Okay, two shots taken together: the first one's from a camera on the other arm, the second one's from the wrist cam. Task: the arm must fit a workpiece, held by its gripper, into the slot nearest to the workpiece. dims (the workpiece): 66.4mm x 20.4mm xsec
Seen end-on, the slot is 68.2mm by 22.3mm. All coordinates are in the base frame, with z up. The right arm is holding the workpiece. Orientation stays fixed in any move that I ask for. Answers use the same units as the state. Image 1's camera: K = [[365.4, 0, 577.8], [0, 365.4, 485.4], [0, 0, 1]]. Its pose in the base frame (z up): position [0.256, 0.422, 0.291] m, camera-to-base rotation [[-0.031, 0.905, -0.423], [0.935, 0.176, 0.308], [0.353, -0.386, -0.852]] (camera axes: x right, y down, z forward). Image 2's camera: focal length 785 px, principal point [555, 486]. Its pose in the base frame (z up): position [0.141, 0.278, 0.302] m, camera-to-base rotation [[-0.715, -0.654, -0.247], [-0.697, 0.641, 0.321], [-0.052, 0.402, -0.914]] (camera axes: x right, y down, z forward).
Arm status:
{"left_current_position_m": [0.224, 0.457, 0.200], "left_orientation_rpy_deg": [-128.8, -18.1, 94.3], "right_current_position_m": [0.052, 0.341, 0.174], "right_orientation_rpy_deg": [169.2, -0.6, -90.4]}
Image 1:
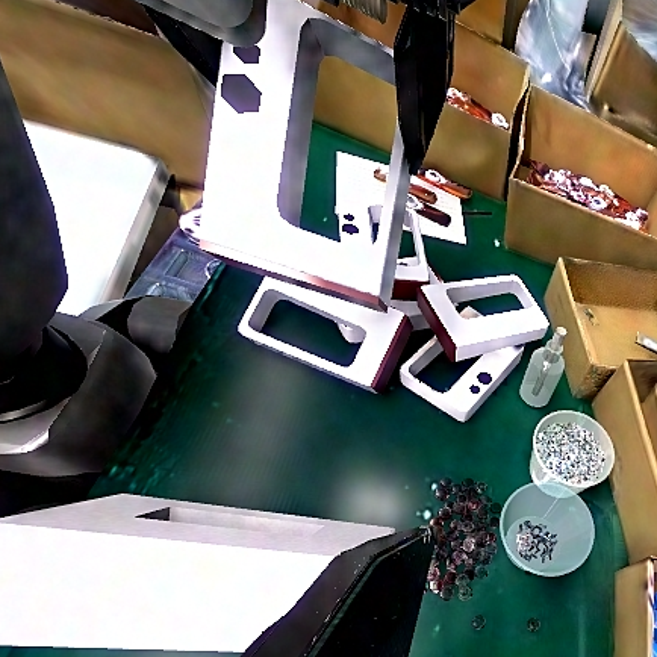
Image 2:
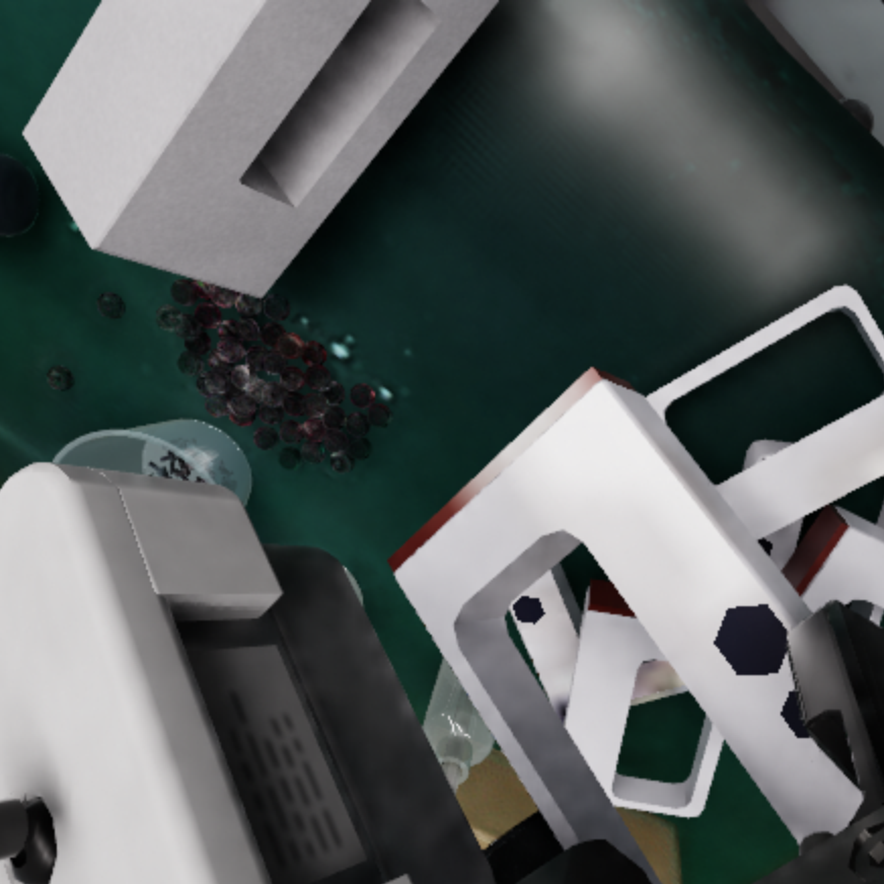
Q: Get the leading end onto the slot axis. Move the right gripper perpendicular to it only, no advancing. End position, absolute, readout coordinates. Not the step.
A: [0.044, 0.322, 0.162]

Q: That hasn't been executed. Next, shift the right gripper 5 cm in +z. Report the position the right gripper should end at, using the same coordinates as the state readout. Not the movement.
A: [0.052, 0.341, 0.224]
